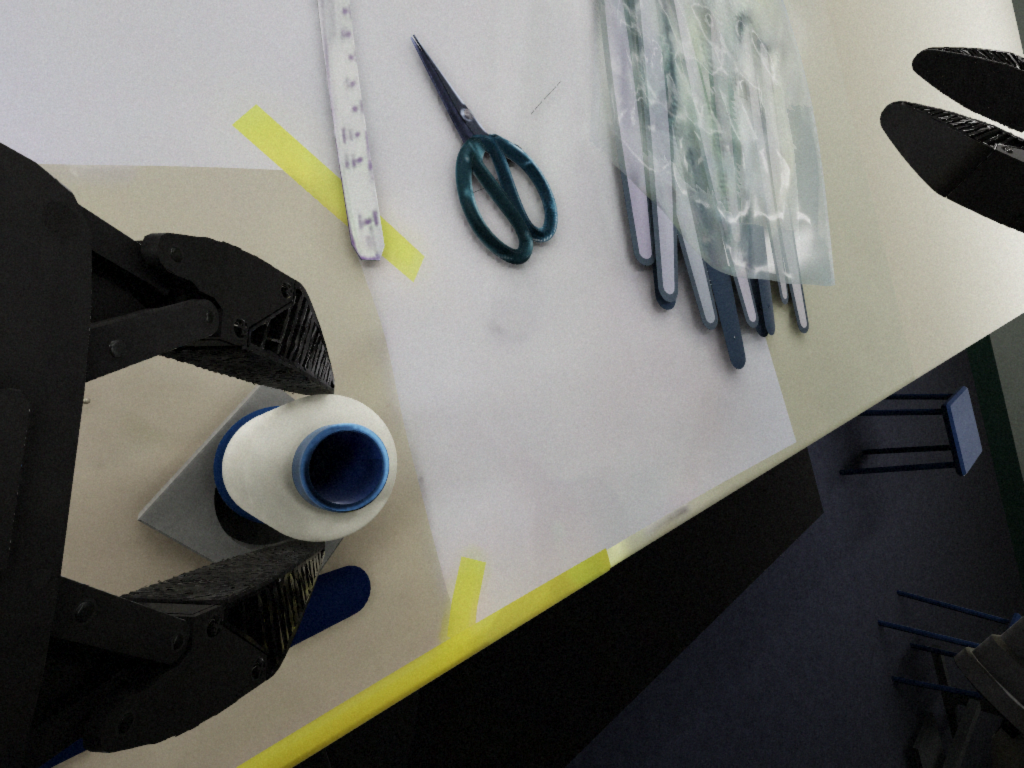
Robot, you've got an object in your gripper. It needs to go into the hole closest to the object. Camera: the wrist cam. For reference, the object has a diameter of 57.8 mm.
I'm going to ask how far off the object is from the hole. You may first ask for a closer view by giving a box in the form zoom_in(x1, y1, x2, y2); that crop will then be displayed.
zoom_in(140, 260, 440, 560)
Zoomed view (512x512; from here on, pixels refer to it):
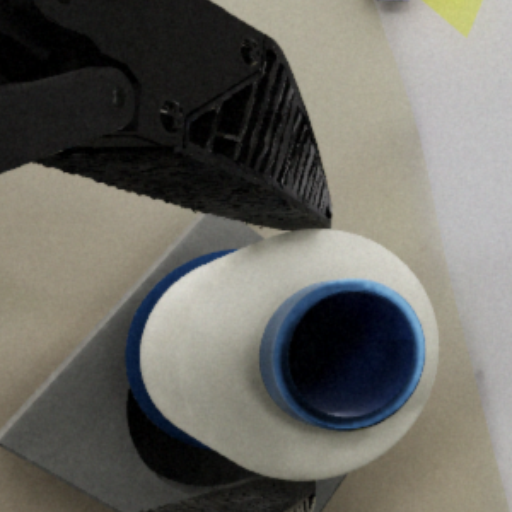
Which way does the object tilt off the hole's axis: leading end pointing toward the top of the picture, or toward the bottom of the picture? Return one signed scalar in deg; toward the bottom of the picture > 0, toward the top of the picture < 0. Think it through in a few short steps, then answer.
Leading end at [238, 348]
50 mm back along its center line: [277, 349]
If it were straight, that would be at [281, 350]
The difference has a component of 0.9 px toward the top of the picture
At about 4.12 px/mm, that's 0.9 / 4.12 = 0.2 mm
Its rear end leans asin(0.2 / 50) = 0° that way
Answer: 0
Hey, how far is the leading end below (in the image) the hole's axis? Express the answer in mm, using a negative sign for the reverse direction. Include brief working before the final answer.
Leading end at [238, 348], hole at [240, 397]
Gap along the axis ≈ 6.7 mm
Pushed straight in, it lands at [234, 348]
Its miss has a component of 49.4 px toward the top of the picture
Scale that way ≈ 3.41 px/mm
Offset = 49.4 / 3.41 = 14.5 mm
Answer: -14.5
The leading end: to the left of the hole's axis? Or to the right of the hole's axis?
Left
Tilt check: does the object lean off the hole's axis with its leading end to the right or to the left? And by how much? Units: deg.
1° right
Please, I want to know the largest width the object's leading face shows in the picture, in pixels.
217
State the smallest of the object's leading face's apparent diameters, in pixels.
197
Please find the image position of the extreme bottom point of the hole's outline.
[233, 499]
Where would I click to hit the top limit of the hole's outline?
[246, 298]
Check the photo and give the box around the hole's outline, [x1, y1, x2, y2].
[127, 298, 339, 499]
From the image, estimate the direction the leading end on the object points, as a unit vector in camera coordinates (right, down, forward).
[-0.56, 0.12, 0.82]
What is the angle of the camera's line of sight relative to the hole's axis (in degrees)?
12
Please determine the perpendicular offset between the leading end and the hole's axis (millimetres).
14.7
